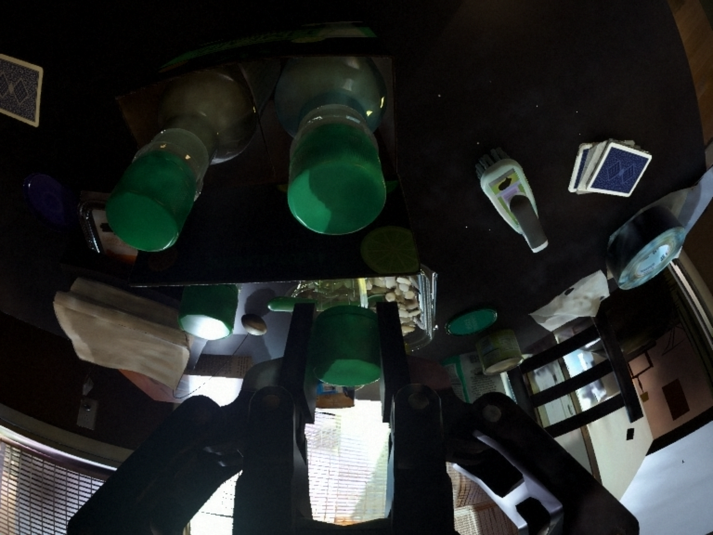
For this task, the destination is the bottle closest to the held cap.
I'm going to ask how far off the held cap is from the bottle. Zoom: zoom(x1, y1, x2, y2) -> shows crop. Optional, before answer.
zoom(290, 250, 430, 390)
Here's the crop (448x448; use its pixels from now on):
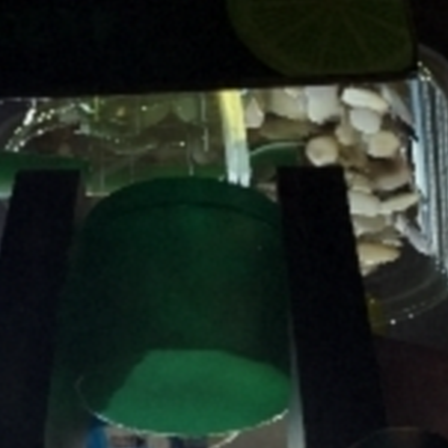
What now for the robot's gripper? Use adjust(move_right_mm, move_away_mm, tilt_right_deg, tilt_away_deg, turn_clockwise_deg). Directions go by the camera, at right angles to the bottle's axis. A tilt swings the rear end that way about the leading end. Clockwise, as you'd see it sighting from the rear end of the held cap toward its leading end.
adjust(-1.8, 2.5, 5, 5, 0)
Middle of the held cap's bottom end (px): (188, 239)
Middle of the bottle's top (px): (169, 191)
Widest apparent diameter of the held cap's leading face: 214 px
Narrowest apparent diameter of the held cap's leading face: 119 px
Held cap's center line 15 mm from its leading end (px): (186, 356)
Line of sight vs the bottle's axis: 59°
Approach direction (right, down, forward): [-0.09, -0.77, 0.63]
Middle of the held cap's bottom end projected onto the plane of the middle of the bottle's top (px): (183, 179)
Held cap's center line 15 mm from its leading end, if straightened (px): (199, 361)
